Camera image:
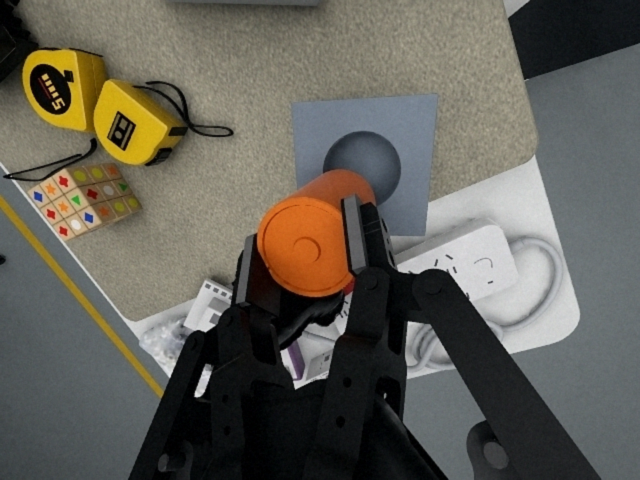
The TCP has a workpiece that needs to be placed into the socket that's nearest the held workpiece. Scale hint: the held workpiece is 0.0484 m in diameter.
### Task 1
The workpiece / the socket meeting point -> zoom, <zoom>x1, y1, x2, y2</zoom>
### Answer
<zoom>260, 70, 500, 310</zoom>
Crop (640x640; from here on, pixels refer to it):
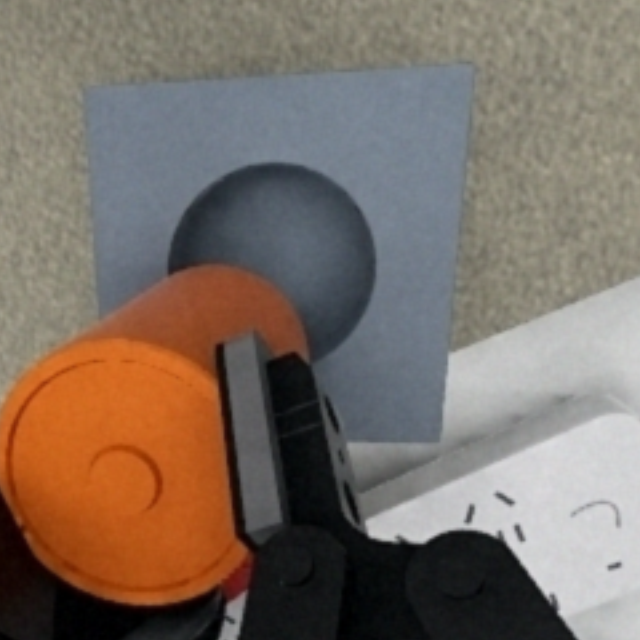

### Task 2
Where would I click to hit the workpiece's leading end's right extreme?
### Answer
(308, 364)

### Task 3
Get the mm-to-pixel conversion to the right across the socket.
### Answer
3.9

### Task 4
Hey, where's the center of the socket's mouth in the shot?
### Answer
(269, 273)

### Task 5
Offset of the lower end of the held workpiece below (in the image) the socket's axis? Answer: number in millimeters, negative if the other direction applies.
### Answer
21.5

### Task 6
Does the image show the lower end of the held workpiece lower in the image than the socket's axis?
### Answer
yes

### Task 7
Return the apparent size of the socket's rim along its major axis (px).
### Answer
212 px

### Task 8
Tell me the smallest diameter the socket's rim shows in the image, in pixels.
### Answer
204 px

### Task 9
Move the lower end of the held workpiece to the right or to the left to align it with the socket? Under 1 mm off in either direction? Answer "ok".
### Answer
right

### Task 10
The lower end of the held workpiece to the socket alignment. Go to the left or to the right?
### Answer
right

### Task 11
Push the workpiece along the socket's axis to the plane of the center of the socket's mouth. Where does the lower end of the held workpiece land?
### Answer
(216, 353)

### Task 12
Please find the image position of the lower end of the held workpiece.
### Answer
(214, 358)

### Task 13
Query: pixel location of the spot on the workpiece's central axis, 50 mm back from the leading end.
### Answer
(167, 421)

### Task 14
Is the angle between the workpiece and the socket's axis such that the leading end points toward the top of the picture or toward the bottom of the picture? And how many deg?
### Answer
up, 1 degree

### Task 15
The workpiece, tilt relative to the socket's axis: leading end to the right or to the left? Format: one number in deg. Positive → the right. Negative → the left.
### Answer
6

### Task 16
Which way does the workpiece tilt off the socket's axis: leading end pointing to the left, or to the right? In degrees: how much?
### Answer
right, 6 degrees

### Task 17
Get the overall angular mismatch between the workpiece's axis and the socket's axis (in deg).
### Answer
6 degrees
